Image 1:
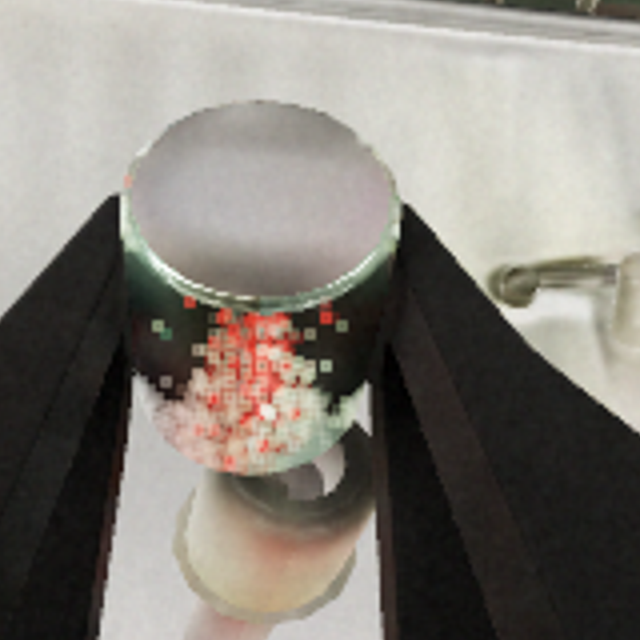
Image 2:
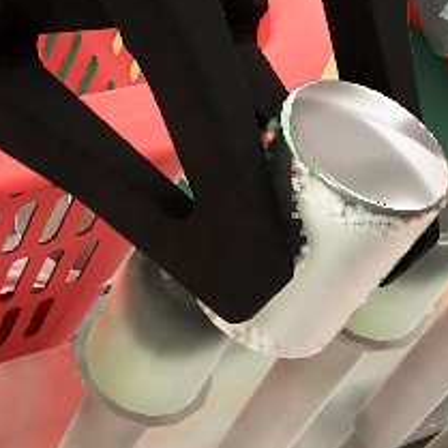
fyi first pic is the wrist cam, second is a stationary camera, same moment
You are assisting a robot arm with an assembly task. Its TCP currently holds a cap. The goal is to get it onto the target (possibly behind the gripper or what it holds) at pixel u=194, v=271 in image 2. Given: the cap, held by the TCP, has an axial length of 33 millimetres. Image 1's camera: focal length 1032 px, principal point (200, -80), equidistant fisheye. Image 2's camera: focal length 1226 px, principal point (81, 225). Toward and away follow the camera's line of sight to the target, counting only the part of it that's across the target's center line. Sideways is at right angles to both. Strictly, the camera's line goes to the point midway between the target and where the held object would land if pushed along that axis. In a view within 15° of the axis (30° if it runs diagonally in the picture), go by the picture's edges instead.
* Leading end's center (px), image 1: (251, 374)
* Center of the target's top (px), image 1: (300, 457)
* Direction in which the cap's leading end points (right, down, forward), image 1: [0.01, 0.83, 0.56]
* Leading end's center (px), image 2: (263, 288)
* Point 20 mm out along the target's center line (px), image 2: (238, 187)
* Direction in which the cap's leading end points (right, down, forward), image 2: [-0.34, 0.64, 0.69]
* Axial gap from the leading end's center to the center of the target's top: 4.0 mm
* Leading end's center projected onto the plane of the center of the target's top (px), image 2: (254, 303)
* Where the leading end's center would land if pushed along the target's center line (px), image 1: (246, 390)
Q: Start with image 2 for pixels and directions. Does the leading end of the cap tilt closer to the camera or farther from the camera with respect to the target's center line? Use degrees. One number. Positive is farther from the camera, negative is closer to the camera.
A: -5
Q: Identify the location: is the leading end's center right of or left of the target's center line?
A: Right
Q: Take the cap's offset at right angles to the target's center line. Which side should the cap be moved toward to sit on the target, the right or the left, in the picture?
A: left
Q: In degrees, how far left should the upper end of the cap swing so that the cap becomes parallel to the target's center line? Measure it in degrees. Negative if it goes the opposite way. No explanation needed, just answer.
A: 4
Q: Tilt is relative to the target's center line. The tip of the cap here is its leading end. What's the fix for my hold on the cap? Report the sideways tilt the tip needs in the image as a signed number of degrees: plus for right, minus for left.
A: 4°
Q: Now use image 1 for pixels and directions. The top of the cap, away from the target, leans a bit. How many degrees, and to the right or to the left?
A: 6° to the left
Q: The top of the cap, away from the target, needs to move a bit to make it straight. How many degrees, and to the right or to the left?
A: 6° to the right
